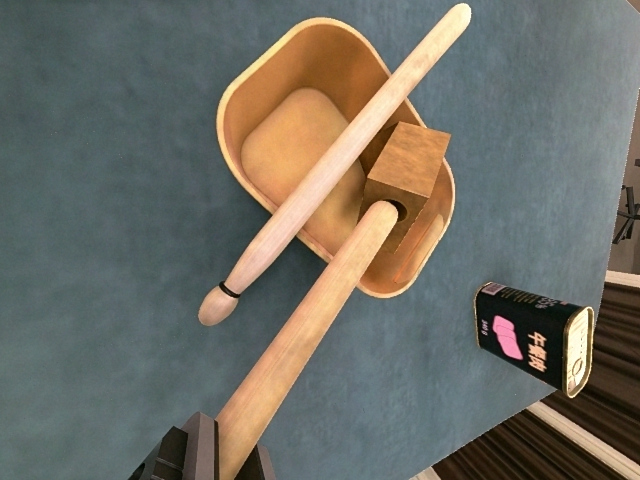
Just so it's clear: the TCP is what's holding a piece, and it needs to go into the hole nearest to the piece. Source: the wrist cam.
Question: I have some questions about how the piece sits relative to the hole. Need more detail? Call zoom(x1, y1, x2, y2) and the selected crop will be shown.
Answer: zoom(310, 180, 460, 330)
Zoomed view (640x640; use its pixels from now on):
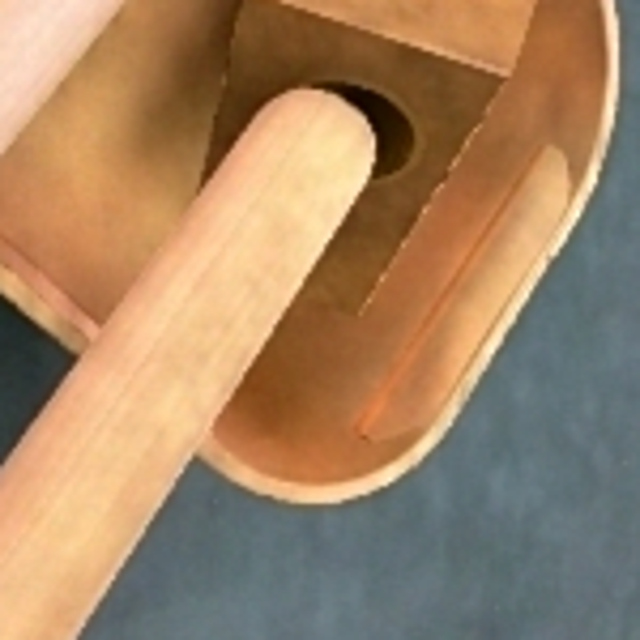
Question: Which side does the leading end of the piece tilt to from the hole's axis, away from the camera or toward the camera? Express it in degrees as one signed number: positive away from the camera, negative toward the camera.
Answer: 0
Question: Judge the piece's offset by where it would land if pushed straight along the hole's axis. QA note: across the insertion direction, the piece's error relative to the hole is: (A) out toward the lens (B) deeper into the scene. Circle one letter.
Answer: A
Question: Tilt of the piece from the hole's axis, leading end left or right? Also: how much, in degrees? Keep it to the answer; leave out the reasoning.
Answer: right, 7°
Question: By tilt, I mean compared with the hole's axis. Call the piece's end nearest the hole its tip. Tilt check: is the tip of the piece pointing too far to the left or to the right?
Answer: right
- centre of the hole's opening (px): x=345, y=133
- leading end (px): x=326, y=125
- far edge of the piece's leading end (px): x=311, y=158
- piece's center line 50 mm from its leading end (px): x=113, y=438
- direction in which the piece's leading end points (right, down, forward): [0.57, -0.70, 0.42]
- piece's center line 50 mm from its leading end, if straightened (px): x=166, y=469
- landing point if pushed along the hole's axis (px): x=333, y=109
